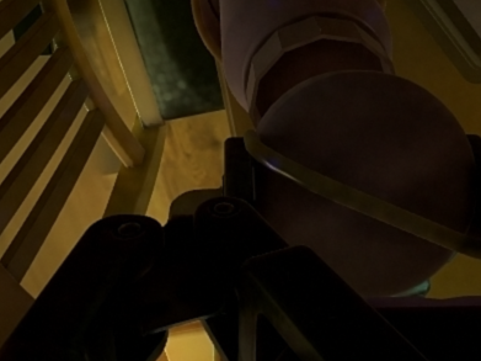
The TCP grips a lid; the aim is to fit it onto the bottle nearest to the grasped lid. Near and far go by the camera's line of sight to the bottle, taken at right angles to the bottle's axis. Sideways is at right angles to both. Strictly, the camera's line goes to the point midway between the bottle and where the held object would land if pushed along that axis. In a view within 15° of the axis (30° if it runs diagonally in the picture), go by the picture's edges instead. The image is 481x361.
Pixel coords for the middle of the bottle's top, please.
(325, 105)

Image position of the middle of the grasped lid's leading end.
(349, 174)

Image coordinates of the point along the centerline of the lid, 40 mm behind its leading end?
(389, 211)

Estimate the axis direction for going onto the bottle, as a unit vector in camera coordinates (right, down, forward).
[-0.05, -0.47, 0.88]

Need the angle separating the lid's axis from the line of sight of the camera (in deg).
16°

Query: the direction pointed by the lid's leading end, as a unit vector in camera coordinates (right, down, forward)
[-0.03, -0.06, 1.00]

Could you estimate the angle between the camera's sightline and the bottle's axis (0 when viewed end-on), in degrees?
31°

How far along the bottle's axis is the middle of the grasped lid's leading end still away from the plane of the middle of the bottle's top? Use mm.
41.1 mm

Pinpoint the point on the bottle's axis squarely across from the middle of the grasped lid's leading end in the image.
(350, 175)

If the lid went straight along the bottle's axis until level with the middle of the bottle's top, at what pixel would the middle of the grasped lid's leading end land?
(323, 104)

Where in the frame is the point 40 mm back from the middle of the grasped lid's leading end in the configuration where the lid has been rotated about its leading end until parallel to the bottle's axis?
(387, 281)

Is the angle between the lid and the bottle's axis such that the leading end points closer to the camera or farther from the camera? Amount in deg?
farther, 24°

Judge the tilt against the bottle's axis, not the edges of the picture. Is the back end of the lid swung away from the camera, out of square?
No

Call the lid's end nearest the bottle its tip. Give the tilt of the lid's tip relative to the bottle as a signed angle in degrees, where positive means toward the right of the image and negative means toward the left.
-8°

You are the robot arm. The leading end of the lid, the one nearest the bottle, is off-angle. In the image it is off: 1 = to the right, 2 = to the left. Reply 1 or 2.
2

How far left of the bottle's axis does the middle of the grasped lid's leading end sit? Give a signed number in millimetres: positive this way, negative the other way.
0.3

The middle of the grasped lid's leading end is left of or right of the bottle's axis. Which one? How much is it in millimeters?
left, 0.3 mm
